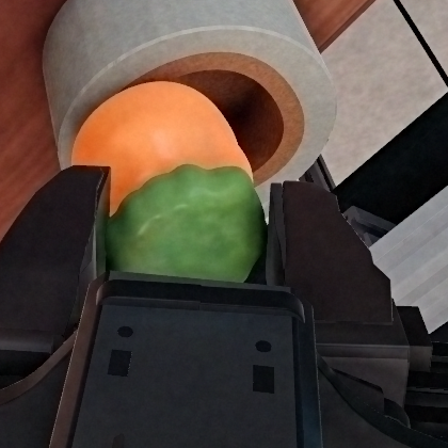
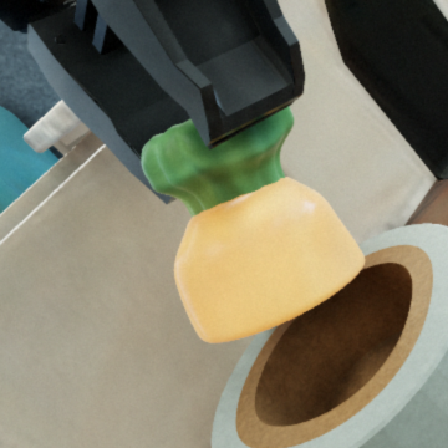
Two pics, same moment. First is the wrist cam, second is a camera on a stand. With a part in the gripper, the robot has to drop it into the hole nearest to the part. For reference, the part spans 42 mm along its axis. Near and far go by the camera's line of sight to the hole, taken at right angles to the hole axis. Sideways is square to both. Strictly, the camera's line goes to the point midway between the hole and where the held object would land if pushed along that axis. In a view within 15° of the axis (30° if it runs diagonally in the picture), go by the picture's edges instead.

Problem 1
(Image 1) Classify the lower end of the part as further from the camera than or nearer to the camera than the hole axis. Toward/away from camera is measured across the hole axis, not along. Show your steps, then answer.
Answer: Image 1: leading end at (156,159), hole at (198,137)
Image 2: leading end at (286,299), hole at (332,339)
Let g be the gap along the axis, d the offset away from image 1's camera, and s the offset to the right in image 1
s ≈ -10.8 mm
In image 1 it looks 1.9 mm out along the axis: 0.74 g + 0.67 d + 0.02 s = 1.9
In image 2 it looks 13.0 mm out along the axis: 0.89 g - 0.26 d - 0.37 s = 13.0
Solving: g = 8.3 mm, d = -6.1 mm
Answer: nearer
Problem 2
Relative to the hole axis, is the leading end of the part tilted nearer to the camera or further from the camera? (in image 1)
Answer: further
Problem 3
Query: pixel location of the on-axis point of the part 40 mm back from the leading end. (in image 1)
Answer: (189,251)
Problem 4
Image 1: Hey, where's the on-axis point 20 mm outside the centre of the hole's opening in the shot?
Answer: (219,201)
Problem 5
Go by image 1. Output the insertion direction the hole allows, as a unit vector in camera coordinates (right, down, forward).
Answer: [-0.11, -0.65, 0.75]
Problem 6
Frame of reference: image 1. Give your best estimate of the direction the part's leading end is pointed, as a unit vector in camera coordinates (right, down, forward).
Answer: [-0.04, -0.34, 0.94]
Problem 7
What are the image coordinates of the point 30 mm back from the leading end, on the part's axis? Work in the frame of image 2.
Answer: (225,172)
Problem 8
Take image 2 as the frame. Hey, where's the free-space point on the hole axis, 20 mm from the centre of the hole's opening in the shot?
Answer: (267,273)
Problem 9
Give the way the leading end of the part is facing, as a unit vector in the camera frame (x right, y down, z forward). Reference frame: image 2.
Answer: [0.41, 0.90, 0.17]
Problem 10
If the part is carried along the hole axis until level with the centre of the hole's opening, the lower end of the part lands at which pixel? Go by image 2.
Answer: (311,324)
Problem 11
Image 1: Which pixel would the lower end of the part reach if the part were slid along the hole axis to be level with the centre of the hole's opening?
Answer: (149,133)
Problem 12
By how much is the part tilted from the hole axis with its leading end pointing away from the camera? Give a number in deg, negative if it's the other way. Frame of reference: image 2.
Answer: -10
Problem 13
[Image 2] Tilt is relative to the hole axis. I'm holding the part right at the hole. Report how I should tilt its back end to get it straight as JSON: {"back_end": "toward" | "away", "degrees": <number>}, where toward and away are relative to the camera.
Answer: {"back_end": "toward", "degrees": 10}
